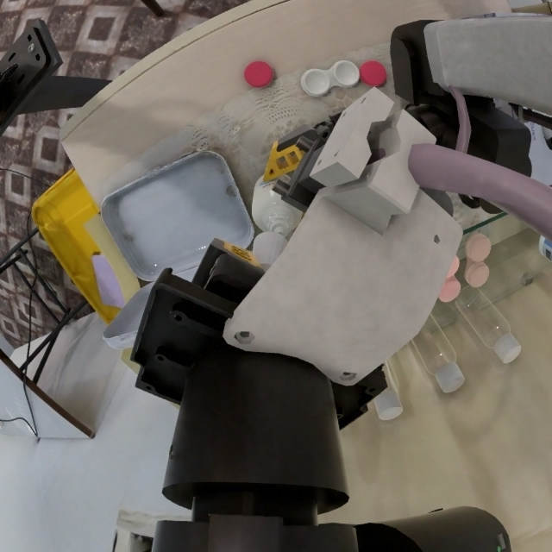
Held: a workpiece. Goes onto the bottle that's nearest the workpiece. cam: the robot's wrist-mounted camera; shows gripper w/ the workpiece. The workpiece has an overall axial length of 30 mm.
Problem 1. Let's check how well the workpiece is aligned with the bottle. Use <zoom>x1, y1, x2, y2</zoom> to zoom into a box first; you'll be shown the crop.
<zoom>210, 200, 310, 300</zoom>
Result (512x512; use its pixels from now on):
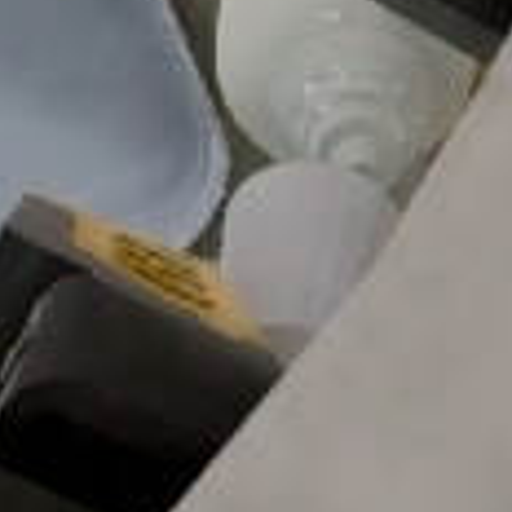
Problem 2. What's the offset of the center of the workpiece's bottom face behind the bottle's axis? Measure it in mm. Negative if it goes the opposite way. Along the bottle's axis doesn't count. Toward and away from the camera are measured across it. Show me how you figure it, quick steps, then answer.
Leading end at (314, 232), bottle at (361, 178)
Gap along the axis ≈ 5.3 mm
Pushed straight on, it lands at (314, 216)
Its miss has a component of 34.2 px away from the viewer
Scale that way ≈ 6.55 px/mm
Offset = 34.2 / 6.55 = 5.2 mm
Answer: 5.2
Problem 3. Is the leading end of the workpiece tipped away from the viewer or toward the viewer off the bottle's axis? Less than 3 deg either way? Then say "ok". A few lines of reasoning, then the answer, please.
If it were straight, the workpiece would be seen about 26° from end-on
It's seen about 38° from end-on
Its back end leans 38 - 26 = 12° away from the viewer, so its leading end points toward the viewer
Answer: Toward
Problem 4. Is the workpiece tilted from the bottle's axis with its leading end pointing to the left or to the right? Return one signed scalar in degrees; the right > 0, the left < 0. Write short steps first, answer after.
Leading end at (314, 232)
20 mm back along its center line: (295, 329)
If it were straight, that would be at (317, 302)
The difference has a component of 23.8 px to the left
At about 7.98 px/mm, that's 23.8 / 7.98 = 3.0 mm
Its back end leans asin(3.0 / 20) = 9° that way, so its leading end points to the right
Answer: 9
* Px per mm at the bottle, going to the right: 7.3
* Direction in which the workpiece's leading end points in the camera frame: [0.11, -0.69, 0.72]
